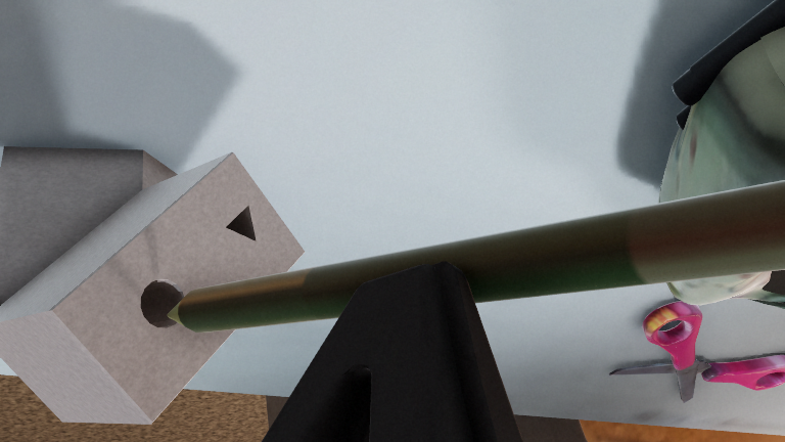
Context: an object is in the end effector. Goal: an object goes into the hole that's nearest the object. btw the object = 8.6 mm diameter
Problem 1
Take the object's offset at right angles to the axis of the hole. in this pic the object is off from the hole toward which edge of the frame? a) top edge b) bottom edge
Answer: b
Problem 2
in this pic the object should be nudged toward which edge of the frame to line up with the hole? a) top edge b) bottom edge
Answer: a
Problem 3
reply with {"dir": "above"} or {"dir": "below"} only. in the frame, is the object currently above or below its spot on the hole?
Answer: {"dir": "below"}
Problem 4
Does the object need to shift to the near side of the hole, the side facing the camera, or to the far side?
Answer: far
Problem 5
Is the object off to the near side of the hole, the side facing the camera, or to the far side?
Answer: near
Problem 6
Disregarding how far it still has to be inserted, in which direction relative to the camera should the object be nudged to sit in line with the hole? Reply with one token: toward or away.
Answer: away
